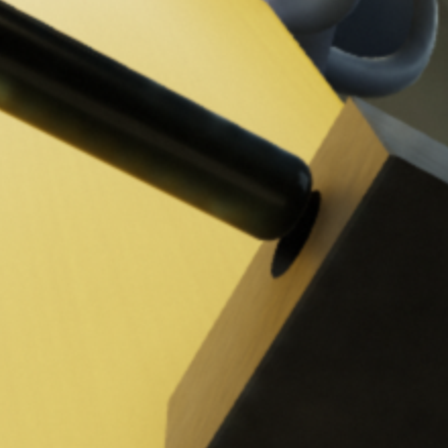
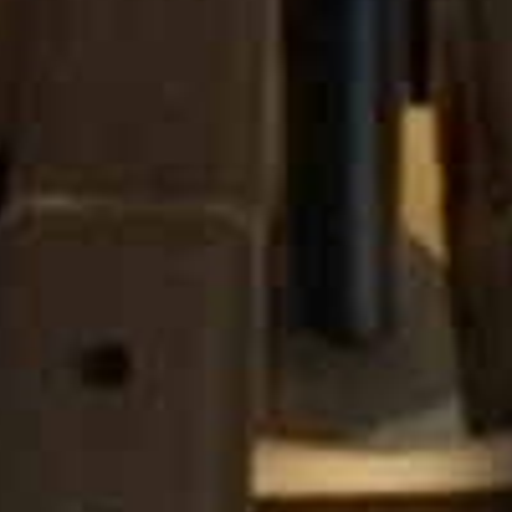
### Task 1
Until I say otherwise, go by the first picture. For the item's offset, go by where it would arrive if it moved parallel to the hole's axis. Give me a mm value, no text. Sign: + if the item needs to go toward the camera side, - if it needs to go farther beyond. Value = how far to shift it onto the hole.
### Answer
-2
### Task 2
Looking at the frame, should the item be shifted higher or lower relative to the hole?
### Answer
Lower
